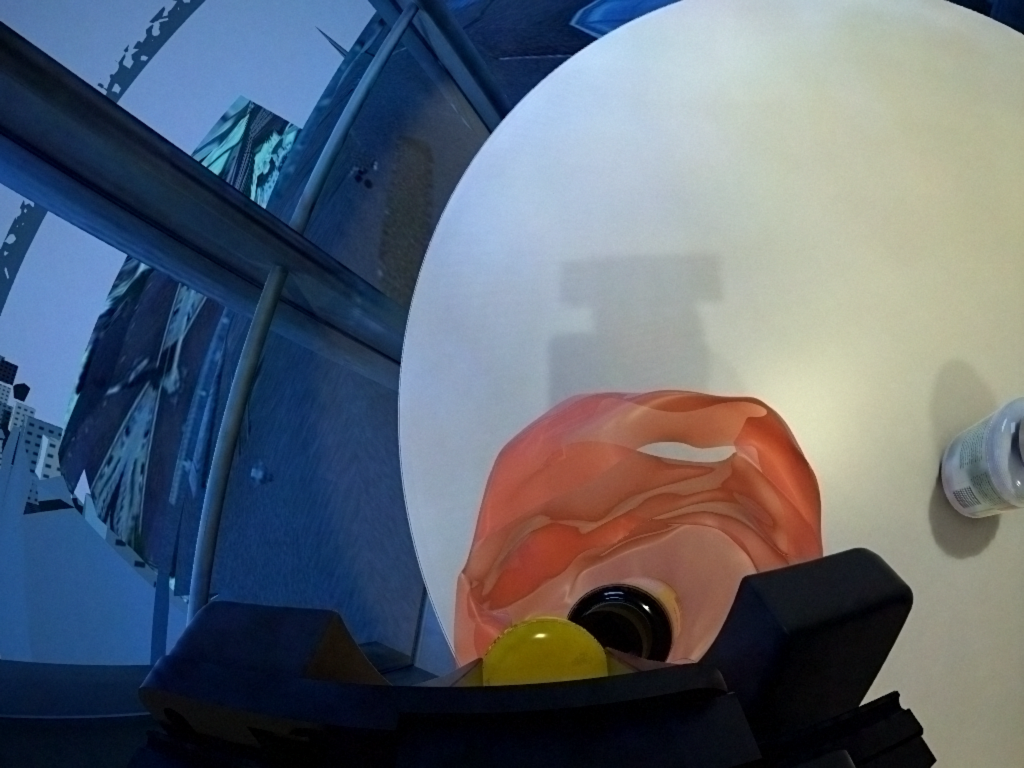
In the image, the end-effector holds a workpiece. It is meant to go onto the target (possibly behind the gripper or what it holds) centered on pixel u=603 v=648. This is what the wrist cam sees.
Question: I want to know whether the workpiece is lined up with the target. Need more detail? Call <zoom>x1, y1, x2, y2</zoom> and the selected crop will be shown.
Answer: <zoom>400, 478, 690, 768</zoom>
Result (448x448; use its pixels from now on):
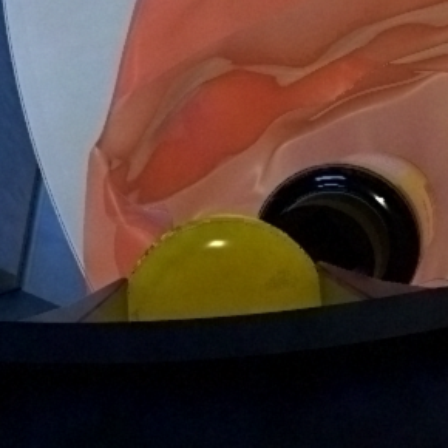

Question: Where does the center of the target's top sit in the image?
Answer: (313, 263)

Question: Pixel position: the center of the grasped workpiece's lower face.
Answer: (224, 302)

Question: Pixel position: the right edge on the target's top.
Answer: (375, 262)

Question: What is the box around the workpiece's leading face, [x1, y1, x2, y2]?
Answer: [130, 214, 317, 386]

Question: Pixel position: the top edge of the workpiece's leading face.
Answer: (224, 213)

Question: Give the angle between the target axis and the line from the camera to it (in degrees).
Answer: 17

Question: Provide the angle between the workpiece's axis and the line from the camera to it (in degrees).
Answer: 12

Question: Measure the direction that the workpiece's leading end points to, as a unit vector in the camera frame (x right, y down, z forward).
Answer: [0.05, 0.37, 0.93]

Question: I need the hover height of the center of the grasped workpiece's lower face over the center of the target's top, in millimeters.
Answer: 37.7

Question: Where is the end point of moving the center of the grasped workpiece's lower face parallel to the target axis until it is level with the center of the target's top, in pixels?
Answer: (273, 270)

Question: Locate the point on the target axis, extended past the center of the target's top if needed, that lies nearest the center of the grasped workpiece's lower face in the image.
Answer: (272, 295)

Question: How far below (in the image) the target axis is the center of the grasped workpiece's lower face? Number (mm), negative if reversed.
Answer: +2.2

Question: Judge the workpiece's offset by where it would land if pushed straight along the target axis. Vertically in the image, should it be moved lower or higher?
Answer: Higher

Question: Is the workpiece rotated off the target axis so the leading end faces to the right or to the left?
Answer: left

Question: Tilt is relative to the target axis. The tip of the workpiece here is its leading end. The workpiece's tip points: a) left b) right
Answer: a

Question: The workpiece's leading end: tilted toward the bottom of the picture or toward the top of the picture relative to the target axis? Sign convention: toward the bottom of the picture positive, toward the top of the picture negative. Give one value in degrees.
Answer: +1
